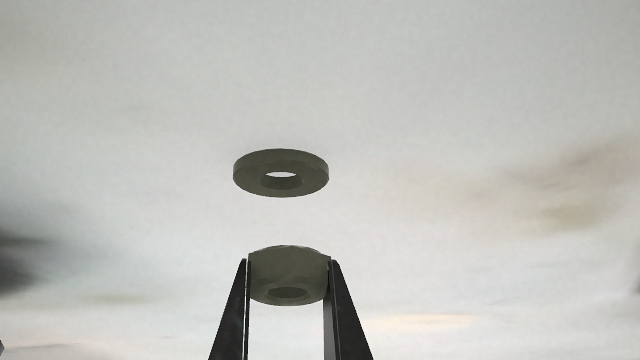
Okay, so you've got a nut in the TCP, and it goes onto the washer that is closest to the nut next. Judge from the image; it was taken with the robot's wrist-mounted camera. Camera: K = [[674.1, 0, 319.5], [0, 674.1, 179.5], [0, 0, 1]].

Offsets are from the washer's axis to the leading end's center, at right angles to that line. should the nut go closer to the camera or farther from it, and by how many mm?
closer to the camera, 0.9 mm

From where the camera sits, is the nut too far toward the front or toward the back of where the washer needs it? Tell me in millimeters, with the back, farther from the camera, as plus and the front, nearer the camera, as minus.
+0.9 mm

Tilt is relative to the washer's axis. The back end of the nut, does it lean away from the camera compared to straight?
No

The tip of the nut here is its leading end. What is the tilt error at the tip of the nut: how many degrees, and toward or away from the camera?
5.4° away from the camera

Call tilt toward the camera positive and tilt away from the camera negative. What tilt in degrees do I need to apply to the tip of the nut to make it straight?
+5.4°

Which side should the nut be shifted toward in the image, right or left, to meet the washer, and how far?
Left, 1.4 mm

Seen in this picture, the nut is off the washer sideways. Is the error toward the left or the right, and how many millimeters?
Toward the right, 1.4 mm
